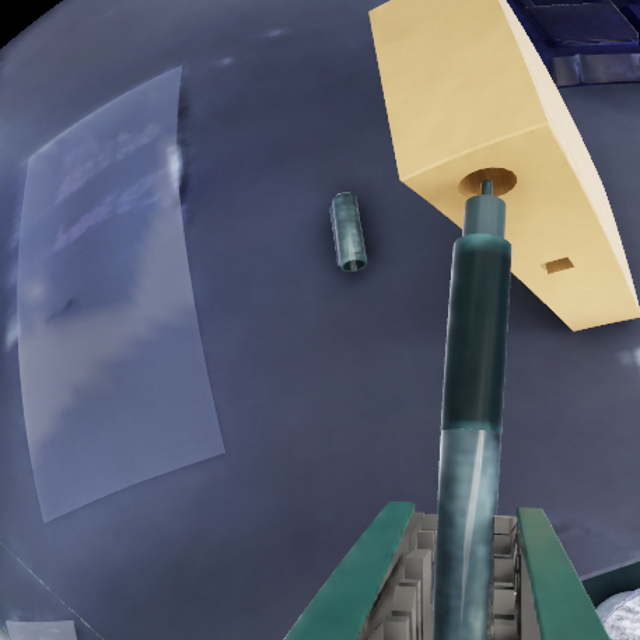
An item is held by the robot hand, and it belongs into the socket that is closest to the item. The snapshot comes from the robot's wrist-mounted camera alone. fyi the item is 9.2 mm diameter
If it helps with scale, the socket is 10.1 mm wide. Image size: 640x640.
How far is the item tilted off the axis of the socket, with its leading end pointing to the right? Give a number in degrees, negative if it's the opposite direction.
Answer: +14
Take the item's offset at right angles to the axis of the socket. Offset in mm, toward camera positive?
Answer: 2 mm
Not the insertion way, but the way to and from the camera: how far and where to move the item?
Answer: 2 mm farther from the camera
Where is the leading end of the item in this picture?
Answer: (487, 179)
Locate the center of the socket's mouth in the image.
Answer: (487, 184)
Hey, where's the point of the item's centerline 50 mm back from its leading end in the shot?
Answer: (469, 463)
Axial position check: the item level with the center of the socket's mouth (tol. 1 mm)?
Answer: yes
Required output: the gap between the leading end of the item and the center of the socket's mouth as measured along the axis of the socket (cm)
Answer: 0.0 cm
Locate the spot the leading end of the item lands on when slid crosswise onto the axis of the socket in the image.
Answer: (488, 185)
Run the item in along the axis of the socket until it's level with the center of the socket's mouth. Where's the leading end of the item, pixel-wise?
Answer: (486, 178)
